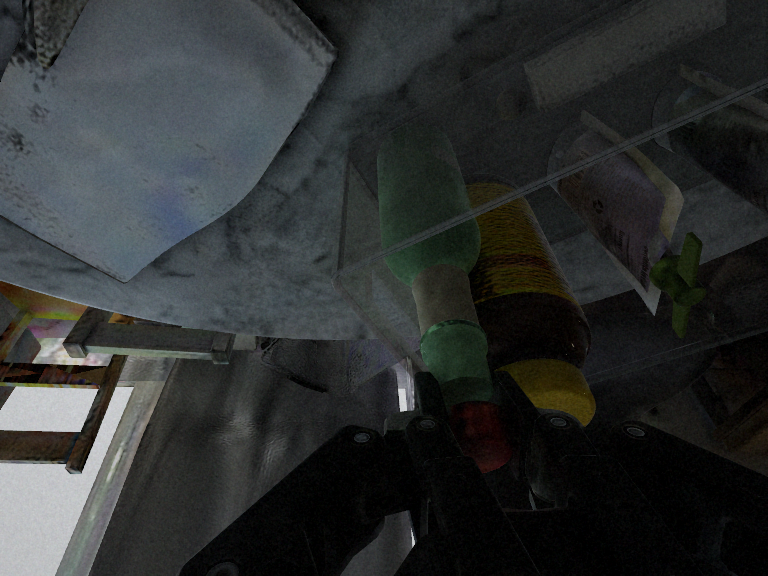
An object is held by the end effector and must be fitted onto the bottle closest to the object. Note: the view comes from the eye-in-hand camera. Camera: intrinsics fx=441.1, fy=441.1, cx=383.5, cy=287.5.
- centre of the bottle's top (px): (463, 394)
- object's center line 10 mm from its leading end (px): (475, 448)
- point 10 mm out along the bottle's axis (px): (468, 420)
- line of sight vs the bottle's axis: 57.7 degrees
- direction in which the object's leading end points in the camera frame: [-0.05, -0.65, 0.76]
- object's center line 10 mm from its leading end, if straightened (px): (475, 448)
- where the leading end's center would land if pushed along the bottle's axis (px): (464, 394)
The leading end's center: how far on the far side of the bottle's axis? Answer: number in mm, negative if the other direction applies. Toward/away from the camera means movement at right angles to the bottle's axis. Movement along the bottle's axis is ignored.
-0.1
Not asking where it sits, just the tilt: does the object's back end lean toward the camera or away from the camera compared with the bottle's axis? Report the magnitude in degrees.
toward, 2.4 degrees
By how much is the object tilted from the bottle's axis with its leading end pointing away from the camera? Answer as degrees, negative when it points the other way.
+2.4
